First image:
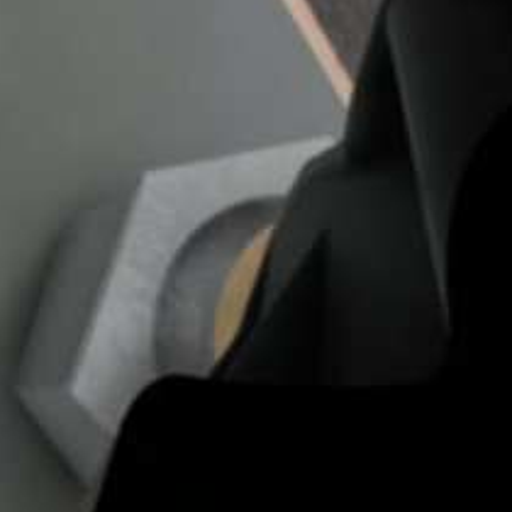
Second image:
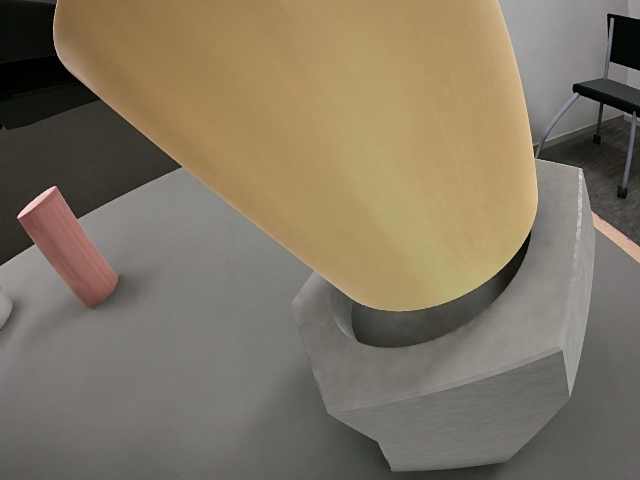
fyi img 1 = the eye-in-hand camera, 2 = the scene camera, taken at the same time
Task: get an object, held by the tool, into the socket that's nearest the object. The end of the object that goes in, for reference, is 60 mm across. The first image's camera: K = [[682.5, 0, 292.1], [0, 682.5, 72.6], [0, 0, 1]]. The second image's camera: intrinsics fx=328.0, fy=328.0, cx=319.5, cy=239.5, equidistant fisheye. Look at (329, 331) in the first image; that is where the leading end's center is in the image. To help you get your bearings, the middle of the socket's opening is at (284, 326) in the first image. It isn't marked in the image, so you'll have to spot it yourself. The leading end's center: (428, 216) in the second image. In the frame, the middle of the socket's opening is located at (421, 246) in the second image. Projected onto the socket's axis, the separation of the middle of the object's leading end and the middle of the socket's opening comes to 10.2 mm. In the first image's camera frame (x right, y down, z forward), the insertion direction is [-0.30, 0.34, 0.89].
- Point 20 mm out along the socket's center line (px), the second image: (384, 194)
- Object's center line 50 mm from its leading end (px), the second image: (314, 40)
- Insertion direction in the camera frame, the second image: [0.61, 0.68, 0.40]
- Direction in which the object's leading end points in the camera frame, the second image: [0.57, 0.66, 0.49]
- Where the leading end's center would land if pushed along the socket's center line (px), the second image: (444, 243)
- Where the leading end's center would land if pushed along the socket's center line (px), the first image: (314, 331)
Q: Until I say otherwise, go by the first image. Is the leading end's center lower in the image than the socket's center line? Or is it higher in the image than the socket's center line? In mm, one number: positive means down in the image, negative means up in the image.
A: 2
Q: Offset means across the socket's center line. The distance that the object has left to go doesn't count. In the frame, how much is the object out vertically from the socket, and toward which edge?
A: 2 mm, toward the bottom edge
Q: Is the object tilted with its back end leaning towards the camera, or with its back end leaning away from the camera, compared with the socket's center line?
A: Away
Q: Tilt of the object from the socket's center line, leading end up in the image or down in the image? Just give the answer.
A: Up
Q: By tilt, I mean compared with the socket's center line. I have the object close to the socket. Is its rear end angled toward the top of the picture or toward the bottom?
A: Bottom
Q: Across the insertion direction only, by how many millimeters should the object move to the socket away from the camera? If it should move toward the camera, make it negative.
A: -8 mm
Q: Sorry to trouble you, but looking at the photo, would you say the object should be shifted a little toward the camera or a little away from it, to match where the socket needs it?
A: toward
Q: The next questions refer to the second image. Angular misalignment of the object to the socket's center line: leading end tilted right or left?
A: Left
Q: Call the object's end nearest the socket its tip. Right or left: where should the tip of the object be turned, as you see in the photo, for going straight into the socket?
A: right
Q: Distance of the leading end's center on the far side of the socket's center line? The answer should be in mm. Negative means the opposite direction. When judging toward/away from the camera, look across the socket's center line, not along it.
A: -5
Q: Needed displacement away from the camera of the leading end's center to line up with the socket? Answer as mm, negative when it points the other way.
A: 5
